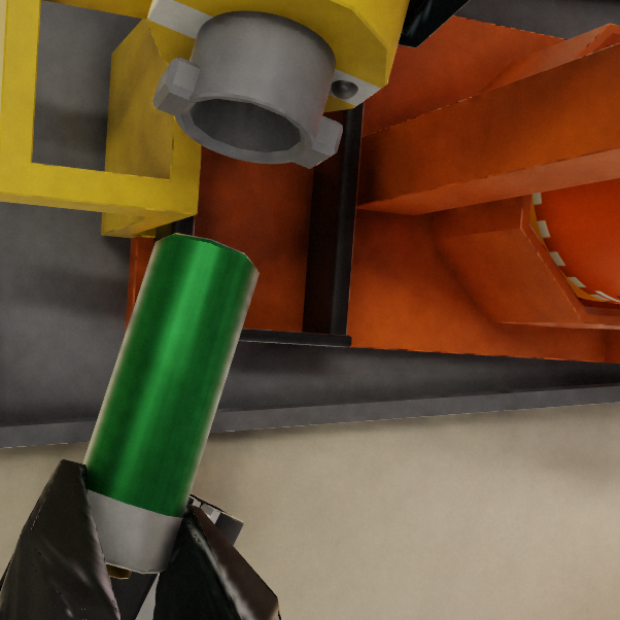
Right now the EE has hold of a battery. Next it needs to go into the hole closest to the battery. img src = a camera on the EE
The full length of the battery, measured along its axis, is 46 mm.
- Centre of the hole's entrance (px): (242, 132)
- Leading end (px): (208, 251)
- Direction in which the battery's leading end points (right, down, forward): [0.31, -0.95, 0.09]
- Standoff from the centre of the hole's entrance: 17.3 mm
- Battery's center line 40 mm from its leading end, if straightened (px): (128, 532)
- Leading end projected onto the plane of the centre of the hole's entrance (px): (241, 137)
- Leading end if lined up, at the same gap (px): (209, 248)
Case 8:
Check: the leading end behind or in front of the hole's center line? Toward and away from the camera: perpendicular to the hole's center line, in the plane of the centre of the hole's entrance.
Behind
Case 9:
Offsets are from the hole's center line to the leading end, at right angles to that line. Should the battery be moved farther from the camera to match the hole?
No
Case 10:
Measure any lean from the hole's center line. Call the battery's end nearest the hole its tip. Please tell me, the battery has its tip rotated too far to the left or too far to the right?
Too far to the right.
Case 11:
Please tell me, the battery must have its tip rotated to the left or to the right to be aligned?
To the left.
